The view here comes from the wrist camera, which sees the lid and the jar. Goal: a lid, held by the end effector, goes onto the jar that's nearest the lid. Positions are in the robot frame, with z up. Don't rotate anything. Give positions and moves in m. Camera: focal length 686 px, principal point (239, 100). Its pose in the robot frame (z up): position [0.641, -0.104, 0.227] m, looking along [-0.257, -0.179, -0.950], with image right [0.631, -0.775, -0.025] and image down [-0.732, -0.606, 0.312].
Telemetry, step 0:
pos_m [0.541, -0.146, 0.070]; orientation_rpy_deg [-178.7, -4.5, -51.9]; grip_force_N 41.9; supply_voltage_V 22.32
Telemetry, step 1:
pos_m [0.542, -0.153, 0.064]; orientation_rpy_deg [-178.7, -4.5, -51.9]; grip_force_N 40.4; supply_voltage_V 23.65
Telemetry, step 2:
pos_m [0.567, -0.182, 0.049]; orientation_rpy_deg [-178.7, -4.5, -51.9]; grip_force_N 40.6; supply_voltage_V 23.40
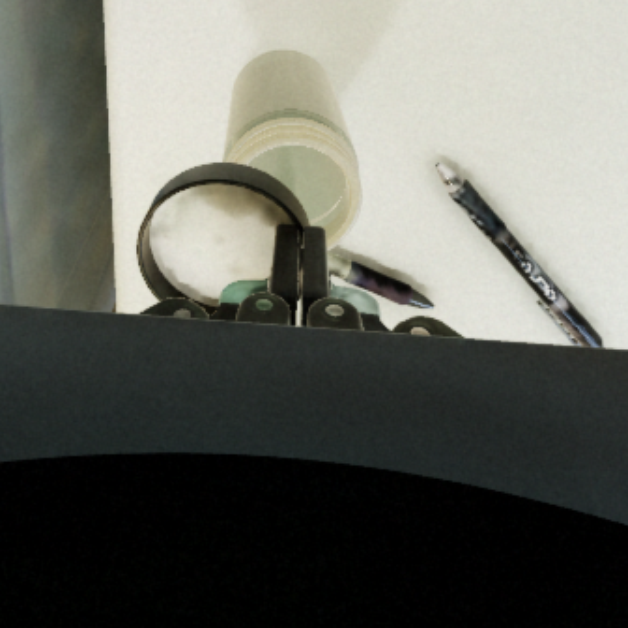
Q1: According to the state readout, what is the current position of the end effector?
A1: [0.567, -0.182, 0.049]
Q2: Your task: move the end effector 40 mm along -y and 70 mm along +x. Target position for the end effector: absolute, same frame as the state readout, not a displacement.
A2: [0.637, -0.222, 0.049]
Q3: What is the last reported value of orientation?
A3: [-178.7, -4.5, -51.9]
